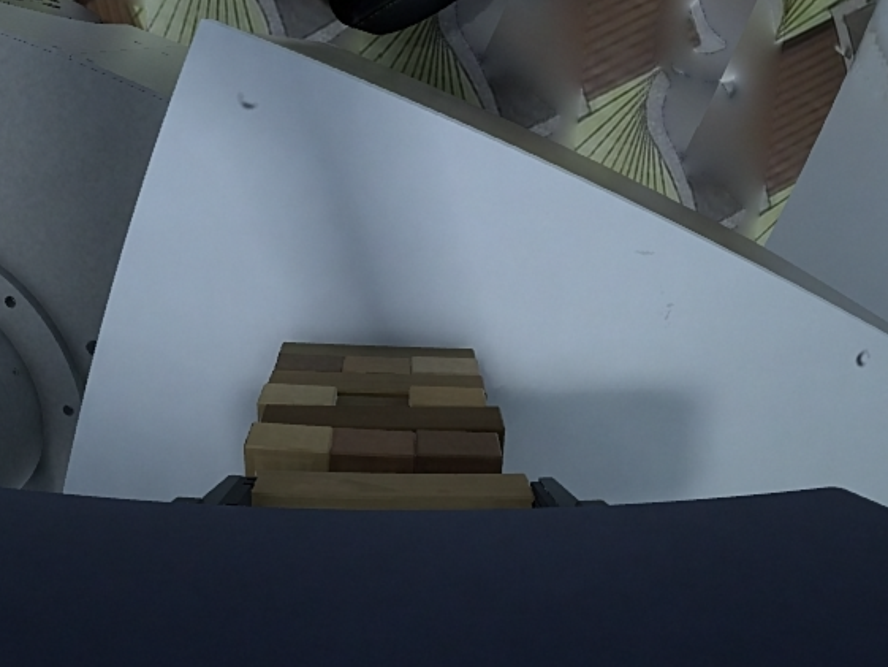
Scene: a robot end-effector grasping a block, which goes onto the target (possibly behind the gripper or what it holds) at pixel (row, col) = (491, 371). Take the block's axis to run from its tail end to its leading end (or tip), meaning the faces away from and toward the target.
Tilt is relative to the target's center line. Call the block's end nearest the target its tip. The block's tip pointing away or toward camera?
away
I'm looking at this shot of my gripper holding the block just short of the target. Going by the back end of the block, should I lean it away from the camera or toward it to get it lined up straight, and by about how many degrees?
Away from the camera, 7°
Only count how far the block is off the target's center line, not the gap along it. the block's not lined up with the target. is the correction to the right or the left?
to the left
